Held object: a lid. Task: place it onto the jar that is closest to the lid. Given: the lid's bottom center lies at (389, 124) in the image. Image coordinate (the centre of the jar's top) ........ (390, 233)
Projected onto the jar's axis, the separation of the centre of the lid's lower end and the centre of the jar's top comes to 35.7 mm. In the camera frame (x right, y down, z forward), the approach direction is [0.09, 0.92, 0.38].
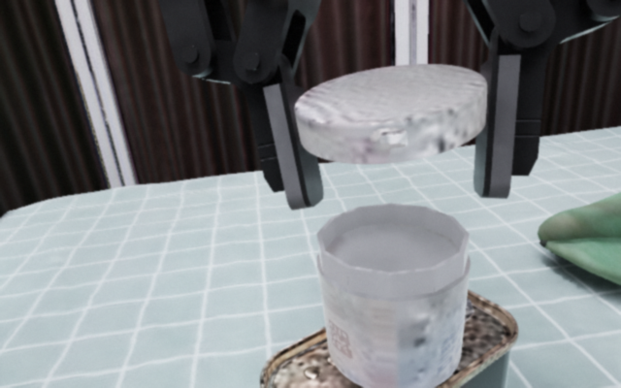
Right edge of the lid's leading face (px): (485, 114)
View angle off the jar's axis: 62°
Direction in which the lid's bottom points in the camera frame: [0.17, 0.87, 0.47]
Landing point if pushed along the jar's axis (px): (391, 230)
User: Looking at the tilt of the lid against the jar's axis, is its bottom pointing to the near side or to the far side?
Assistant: Far side
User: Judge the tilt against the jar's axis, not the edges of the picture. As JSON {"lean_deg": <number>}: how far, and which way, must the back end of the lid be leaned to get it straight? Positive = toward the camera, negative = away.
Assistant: {"lean_deg": -7}
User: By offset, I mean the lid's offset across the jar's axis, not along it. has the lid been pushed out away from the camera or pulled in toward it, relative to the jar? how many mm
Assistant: pushed out away from the camera, 2 mm
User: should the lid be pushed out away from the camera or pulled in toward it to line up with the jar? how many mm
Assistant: pulled in toward the camera, 2 mm
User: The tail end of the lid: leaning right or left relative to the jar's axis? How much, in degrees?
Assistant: Left, 4°
